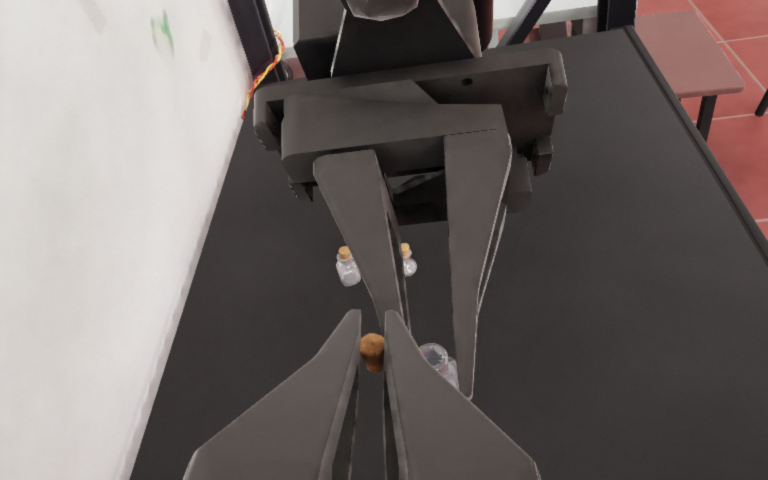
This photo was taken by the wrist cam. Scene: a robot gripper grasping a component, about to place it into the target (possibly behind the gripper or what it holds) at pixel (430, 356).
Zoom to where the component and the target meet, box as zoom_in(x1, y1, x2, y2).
zoom_in(280, 290, 470, 480)
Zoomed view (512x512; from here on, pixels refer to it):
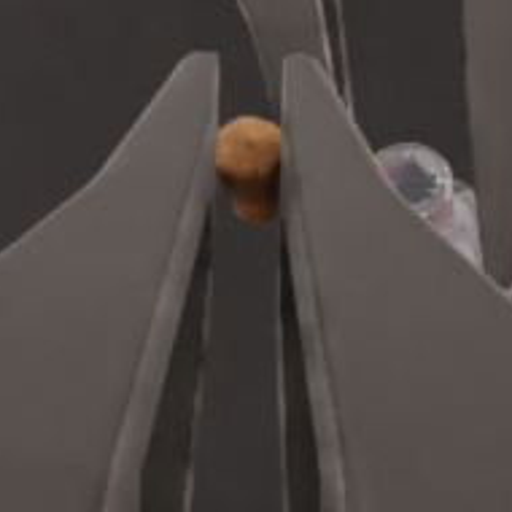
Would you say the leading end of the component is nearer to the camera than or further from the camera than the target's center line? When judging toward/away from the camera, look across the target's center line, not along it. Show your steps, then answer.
Lower end at (261, 204), target at (405, 179)
Gap along the axis ≈ 11.6 mm
Pushed straight in, it lands at (279, 268)
Its miss has a component of 59.5 px nearer to the camera
Scale that way ≈ 7.7 px/mm
Offset = 59.5 / 7.7 = 7.7 mm
So: nearer
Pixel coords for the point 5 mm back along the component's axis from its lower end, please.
(253, 175)
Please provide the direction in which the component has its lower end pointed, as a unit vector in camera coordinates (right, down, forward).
[0.15, 0.73, 0.67]
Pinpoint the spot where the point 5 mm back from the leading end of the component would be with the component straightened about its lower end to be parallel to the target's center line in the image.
(253, 175)
